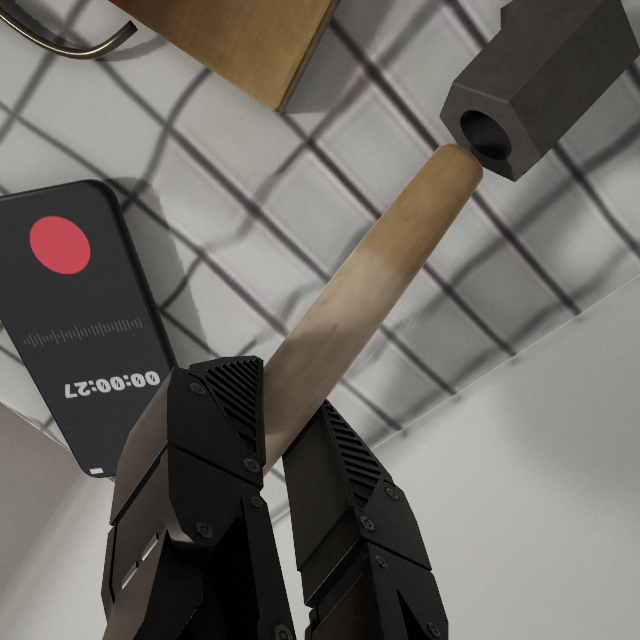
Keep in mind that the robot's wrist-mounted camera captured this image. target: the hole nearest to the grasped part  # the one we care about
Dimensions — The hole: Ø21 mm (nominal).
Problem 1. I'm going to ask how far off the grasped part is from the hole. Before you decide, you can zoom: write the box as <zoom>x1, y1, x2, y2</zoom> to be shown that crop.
<zoom>270, 30, 580, 340</zoom>
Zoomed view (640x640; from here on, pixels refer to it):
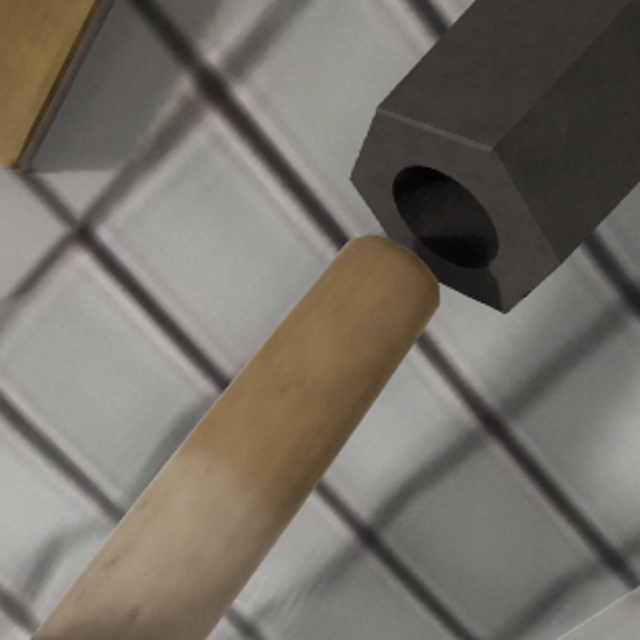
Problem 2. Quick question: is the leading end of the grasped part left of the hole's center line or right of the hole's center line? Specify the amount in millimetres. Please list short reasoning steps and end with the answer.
Leading end at [404, 258], hole at [444, 219]
Gap along the axis ≈ 8.8 mm
Pushed straight in, it lands at [443, 218]
Its miss has a component of 1.5 px left
Scale that way ≈ 6.19 px/mm
Offset = 1.5 / 6.19 = 0.2 mm
=> left, 0.2 mm
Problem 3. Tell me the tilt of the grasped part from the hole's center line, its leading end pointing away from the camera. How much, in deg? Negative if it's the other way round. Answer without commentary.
-8
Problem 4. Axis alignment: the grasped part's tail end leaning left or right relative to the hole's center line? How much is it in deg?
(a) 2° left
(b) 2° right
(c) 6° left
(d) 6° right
d
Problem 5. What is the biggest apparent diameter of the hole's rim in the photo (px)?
130 px
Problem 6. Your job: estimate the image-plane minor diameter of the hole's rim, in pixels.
70 px
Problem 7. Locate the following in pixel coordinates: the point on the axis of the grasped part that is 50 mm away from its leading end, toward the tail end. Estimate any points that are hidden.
[216, 508]
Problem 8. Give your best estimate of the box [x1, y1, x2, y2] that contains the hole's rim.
[392, 165, 498, 268]
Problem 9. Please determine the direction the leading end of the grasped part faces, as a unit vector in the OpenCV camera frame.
[0.59, -0.79, -0.19]
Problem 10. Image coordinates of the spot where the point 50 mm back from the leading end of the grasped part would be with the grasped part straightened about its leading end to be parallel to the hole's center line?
[192, 485]
